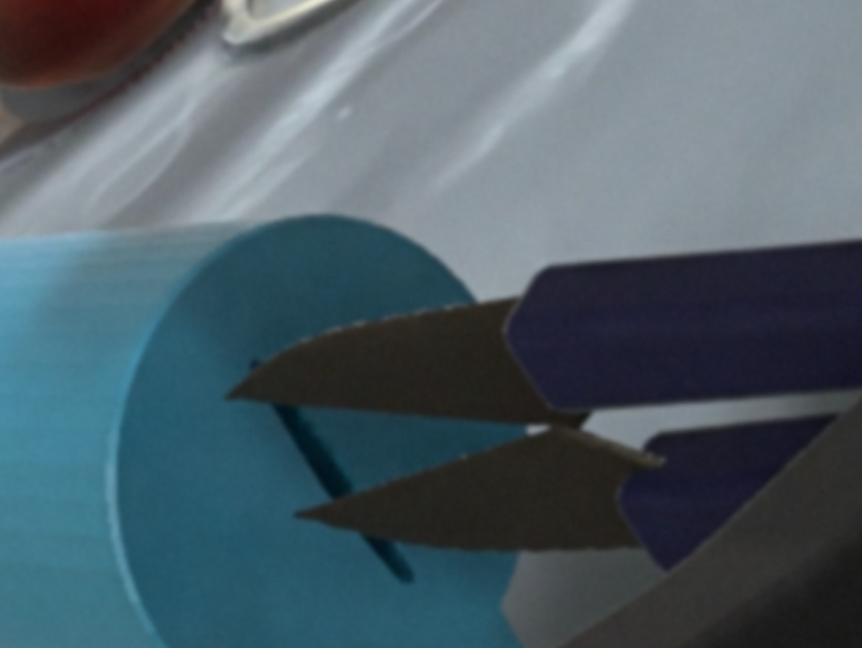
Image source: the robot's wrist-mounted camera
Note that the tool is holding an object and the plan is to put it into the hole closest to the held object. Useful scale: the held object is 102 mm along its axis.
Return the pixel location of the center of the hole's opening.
[333, 474]
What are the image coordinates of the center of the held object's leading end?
[257, 456]
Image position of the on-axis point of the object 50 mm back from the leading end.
[816, 405]
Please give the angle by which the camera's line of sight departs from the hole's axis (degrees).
35.9°
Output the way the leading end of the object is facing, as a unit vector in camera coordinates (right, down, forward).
[-0.74, 0.12, 0.67]
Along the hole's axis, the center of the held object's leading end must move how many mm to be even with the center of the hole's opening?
2.3 mm
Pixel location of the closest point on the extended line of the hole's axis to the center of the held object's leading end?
[351, 474]
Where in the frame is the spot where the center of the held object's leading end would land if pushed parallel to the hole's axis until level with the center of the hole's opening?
[239, 455]
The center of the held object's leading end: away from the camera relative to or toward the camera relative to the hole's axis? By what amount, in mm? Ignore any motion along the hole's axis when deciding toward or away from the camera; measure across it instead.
Toward, 8.7 mm
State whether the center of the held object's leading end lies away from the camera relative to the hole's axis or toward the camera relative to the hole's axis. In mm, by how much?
Toward, 8.7 mm
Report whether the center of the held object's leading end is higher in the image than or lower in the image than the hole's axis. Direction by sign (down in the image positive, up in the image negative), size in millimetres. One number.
-1.1
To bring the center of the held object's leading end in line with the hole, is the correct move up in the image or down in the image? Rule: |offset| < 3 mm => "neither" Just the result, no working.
neither
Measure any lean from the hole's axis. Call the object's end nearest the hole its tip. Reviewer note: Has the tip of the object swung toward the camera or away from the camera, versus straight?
The tip has swung 10.8° toward the camera.
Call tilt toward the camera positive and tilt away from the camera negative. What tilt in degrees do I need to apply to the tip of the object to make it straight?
-10.8°
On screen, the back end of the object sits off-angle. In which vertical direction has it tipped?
Up
